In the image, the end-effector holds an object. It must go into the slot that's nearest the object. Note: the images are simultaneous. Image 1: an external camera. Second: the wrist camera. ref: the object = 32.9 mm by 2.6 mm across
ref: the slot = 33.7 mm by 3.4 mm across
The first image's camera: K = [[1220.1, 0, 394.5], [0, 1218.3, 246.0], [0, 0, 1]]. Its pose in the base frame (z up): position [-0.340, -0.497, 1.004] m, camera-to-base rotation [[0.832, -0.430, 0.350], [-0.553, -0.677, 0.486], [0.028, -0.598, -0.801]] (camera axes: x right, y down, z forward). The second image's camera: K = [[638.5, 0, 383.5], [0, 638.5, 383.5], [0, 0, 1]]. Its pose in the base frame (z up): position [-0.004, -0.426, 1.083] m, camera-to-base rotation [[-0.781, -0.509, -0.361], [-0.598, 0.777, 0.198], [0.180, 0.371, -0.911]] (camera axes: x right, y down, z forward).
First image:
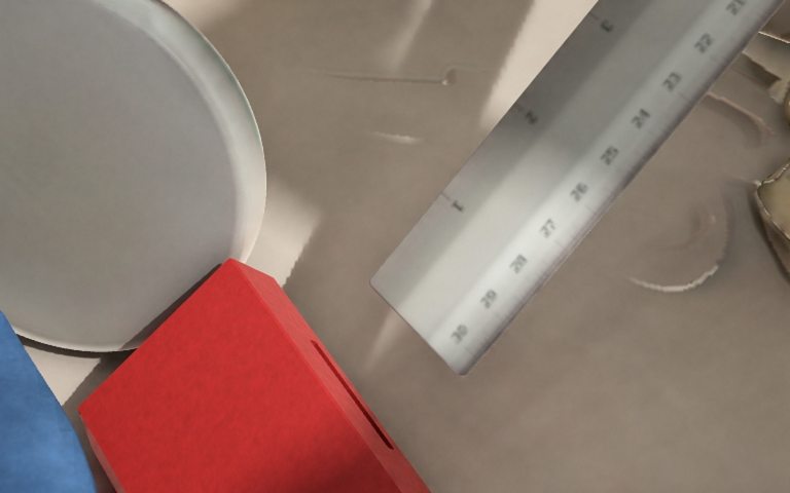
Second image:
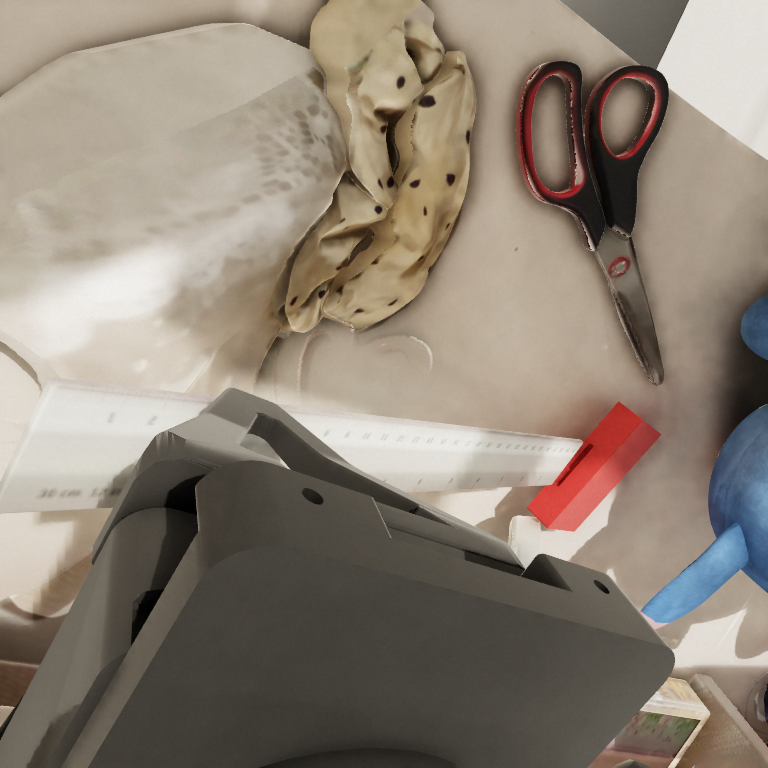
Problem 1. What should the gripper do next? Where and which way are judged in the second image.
Swing the object's rear end 7° up in the image, pivoting on its leading end. Twist it 2° clockwise, as seen from its rear end. Move the object 2.3 mm farther from the camera. Then slide it straight in.

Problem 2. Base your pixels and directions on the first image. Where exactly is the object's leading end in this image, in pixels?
(414, 330)

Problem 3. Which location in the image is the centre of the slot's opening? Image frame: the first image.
(350, 393)

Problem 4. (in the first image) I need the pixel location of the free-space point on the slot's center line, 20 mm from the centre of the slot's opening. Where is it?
(413, 333)

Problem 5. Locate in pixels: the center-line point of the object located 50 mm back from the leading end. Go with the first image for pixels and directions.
(559, 156)

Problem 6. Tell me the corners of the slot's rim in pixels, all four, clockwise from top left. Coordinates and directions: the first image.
(308, 338), (315, 341), (395, 450), (388, 448)

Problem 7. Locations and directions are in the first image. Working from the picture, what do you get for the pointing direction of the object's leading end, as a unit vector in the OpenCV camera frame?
[-0.63, 0.77, 0.15]

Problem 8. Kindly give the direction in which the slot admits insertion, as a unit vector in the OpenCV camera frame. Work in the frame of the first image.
[-0.71, 0.69, 0.14]

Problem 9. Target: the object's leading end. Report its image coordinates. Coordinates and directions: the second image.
(566, 462)

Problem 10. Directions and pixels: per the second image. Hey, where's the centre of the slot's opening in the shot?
(574, 465)

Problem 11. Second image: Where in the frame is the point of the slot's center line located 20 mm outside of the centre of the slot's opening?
(563, 460)

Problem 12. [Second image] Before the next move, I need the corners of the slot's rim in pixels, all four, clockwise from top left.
(589, 442), (594, 446), (558, 487), (554, 483)

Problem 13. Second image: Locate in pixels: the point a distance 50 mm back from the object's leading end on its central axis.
(533, 461)

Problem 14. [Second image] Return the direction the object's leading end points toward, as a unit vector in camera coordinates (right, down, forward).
[0.58, 0.11, 0.81]

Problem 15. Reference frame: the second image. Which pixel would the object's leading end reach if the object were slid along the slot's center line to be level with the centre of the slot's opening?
(577, 466)

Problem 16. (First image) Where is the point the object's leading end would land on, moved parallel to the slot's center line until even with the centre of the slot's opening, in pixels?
(347, 393)

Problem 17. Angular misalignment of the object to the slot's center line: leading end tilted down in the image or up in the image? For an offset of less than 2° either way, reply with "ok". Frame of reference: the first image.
Down
